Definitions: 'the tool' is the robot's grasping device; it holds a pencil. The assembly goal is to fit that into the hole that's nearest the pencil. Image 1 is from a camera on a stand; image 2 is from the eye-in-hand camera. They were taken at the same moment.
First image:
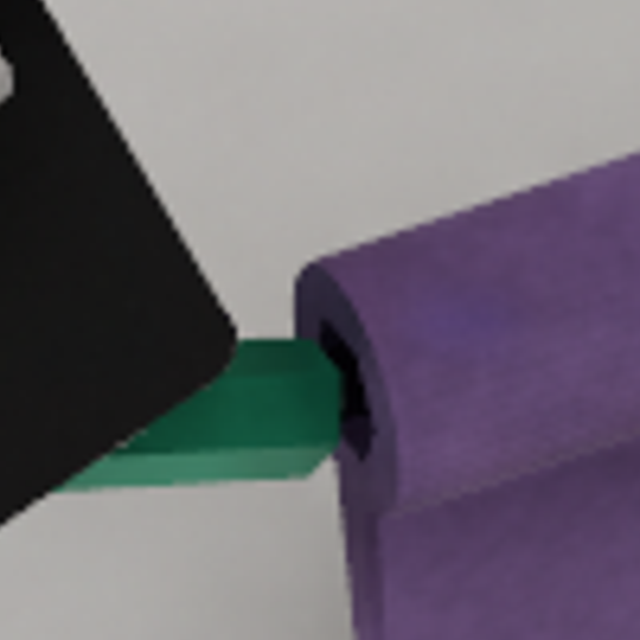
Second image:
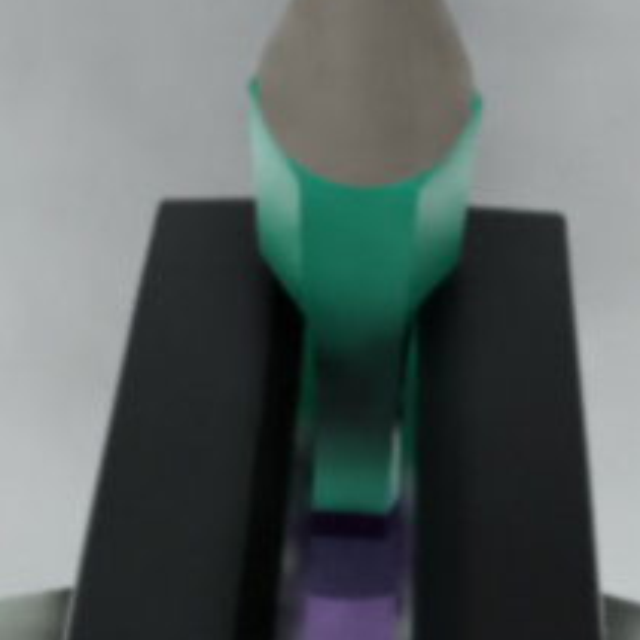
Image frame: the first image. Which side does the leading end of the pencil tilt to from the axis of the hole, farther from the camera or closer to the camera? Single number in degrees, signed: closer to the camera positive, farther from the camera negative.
-12
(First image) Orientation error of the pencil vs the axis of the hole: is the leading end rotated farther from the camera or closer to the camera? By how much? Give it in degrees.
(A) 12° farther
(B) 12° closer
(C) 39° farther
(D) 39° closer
A
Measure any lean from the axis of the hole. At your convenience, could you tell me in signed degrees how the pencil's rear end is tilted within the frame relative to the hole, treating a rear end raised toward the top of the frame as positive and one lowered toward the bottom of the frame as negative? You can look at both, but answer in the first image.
+14°
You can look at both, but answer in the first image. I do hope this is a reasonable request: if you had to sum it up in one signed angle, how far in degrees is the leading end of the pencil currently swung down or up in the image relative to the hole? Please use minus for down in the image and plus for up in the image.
-14°
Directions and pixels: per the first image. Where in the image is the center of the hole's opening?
(344, 391)
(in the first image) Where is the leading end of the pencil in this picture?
(316, 406)
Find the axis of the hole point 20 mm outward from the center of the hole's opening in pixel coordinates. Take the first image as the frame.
(26, 497)
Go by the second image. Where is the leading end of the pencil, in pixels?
(351, 449)
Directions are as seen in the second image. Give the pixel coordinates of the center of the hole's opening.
(348, 475)
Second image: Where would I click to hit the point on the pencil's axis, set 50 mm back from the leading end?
(366, 63)
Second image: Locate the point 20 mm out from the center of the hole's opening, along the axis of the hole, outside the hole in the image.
(363, 245)
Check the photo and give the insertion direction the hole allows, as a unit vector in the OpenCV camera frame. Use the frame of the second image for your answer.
[-0.10, 0.60, 0.79]
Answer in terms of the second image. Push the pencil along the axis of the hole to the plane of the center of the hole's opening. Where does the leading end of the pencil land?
(350, 467)
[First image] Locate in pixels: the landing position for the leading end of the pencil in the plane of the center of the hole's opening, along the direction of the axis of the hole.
(344, 397)
